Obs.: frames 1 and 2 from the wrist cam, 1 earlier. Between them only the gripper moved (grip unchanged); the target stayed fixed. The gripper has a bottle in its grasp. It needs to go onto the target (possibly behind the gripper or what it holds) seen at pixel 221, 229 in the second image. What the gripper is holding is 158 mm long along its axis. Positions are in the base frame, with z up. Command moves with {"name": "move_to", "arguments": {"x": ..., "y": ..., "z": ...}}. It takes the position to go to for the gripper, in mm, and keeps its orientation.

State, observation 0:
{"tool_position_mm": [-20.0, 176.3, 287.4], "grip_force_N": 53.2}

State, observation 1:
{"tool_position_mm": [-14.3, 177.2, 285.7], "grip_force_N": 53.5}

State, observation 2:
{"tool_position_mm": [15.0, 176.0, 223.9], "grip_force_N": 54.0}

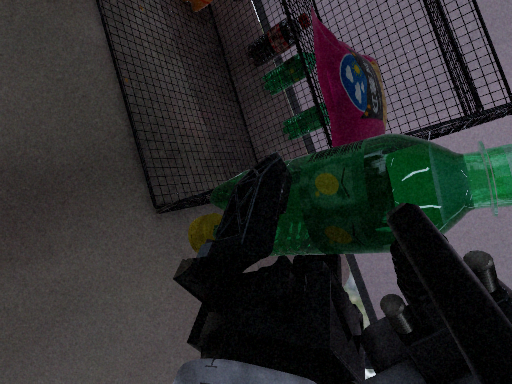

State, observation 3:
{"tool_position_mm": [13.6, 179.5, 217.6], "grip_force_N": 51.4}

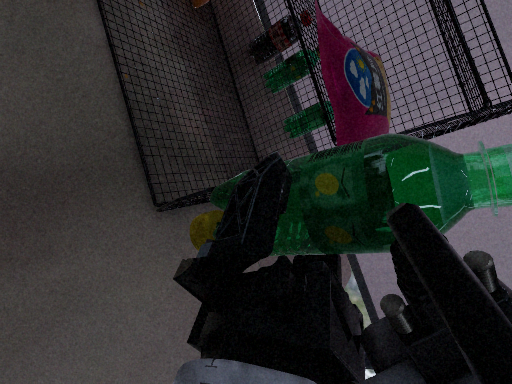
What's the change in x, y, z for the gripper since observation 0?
[33.6, 3.2, -69.8]
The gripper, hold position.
{"name": "move_to", "arguments": {"x": 13.6, "y": 179.5, "z": 217.6}}
